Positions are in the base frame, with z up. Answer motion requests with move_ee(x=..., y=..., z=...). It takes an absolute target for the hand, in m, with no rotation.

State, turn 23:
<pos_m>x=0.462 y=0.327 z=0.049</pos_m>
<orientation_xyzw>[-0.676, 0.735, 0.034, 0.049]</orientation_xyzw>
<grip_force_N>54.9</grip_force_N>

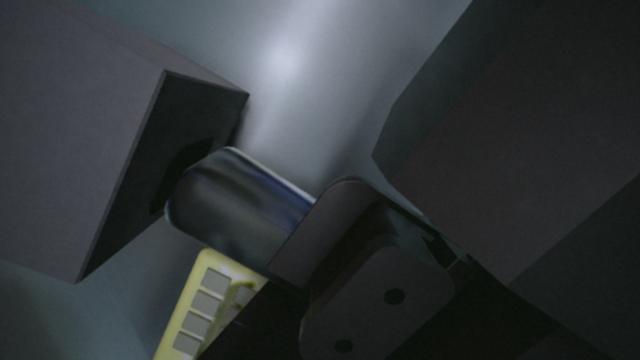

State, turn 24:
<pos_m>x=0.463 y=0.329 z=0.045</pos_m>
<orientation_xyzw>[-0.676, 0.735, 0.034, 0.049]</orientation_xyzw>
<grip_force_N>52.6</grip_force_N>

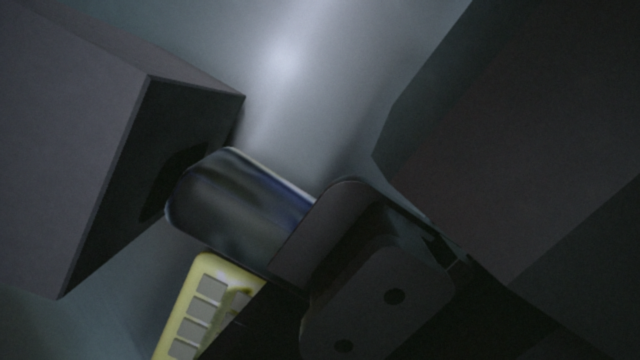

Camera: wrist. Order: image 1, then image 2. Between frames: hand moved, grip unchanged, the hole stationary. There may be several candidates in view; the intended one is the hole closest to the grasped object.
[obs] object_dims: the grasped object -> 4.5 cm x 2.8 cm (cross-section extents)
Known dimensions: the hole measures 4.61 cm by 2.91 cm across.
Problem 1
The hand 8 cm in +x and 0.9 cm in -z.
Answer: move_ee(x=0.543, y=0.329, z=0.036)
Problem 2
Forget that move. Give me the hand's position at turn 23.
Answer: x=0.462 y=0.327 z=0.049
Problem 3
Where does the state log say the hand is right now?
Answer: x=0.463 y=0.329 z=0.045
